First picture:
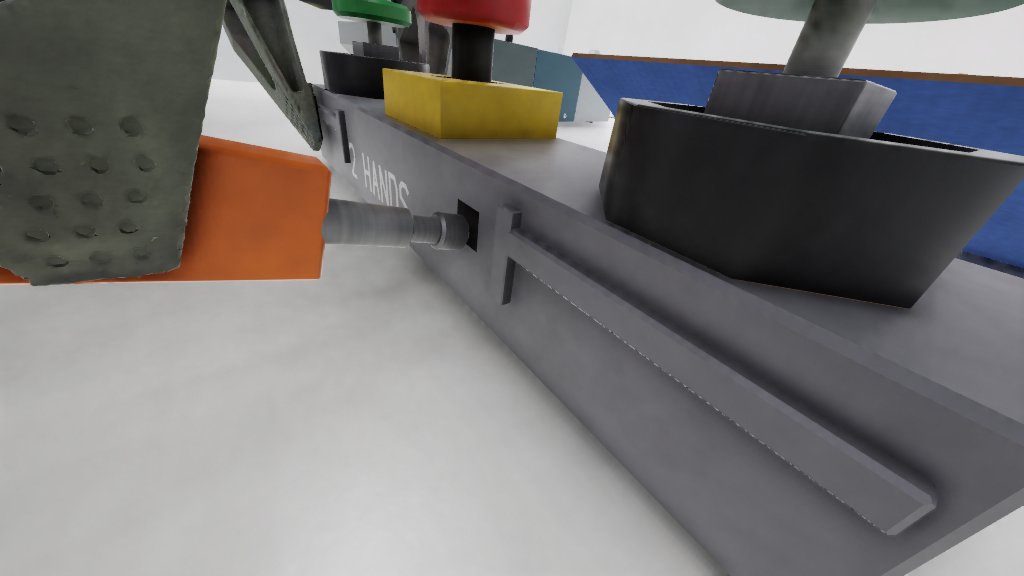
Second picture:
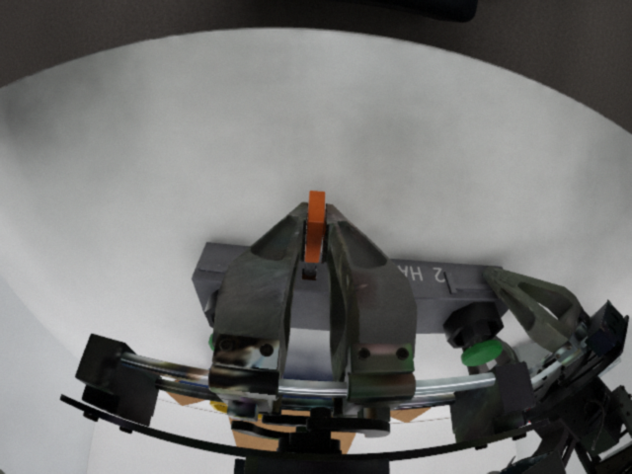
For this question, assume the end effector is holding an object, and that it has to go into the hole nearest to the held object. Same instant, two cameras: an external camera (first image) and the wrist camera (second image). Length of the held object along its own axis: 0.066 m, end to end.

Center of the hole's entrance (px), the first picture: (467, 225)
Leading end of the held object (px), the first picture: (460, 232)
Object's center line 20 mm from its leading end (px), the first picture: (371, 225)
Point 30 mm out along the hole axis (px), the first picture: (321, 248)
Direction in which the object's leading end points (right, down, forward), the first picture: [0.75, -0.03, 0.66]
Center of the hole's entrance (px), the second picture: (309, 274)
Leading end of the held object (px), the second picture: (310, 271)
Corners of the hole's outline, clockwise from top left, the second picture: (302, 268), (316, 269), (316, 280), (301, 279)
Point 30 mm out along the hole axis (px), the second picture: (313, 240)
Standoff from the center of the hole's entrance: 1.4 mm
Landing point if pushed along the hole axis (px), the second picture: (310, 272)
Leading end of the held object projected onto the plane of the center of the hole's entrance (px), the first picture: (466, 231)
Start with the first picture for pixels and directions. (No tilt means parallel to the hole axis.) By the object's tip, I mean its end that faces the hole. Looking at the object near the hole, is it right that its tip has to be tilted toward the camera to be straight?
Yes
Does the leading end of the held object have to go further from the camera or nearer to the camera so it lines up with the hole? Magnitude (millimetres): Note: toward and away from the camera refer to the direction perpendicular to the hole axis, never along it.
1.1 mm nearer
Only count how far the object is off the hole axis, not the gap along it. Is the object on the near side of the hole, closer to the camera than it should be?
No
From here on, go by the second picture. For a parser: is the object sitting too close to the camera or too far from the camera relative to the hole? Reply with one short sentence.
It is too far from the camera.
